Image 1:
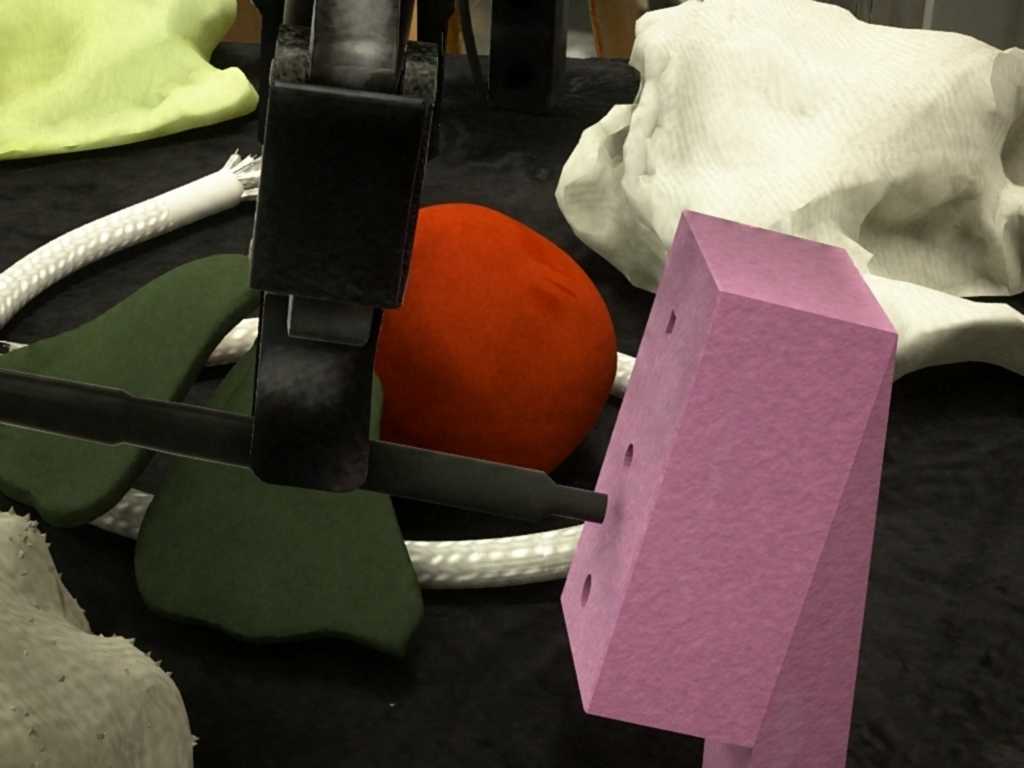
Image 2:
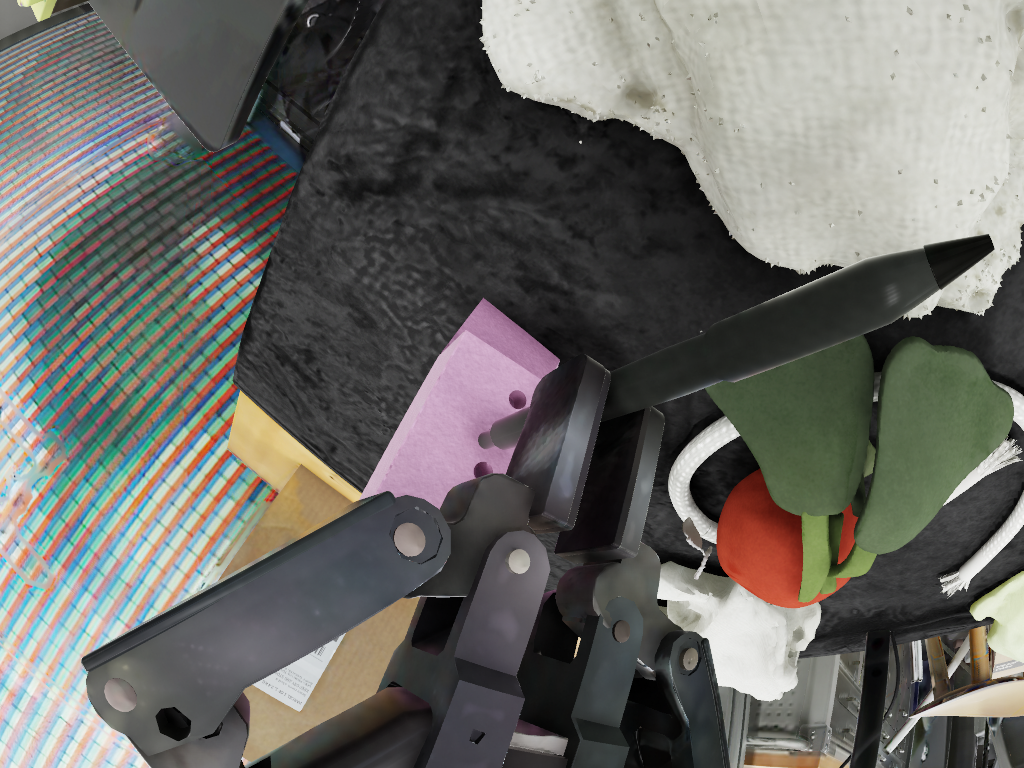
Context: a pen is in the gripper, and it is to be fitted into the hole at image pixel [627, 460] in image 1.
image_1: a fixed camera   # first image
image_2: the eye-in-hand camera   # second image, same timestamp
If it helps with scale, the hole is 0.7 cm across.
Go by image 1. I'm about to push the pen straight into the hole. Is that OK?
Not yet. Swing the pen's rear end 2 degrees toward the top of the picture and 4 degrees nearer to the camera, pivoting on its leading end. Move the pen 10 mm toward the top of the picture and 1 mm further from the camera. Then push it straight in.
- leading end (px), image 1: (604,509)
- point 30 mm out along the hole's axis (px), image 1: (480,427)
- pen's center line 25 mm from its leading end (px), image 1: (479,485)
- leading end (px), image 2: (486,440)
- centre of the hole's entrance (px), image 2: (483,471)
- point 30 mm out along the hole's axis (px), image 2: (523,464)
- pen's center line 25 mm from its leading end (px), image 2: (523,427)
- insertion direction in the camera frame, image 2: [-0.43, 0.23, 0.87]
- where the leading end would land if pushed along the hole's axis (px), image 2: (483,441)
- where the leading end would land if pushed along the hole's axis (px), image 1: (617,512)
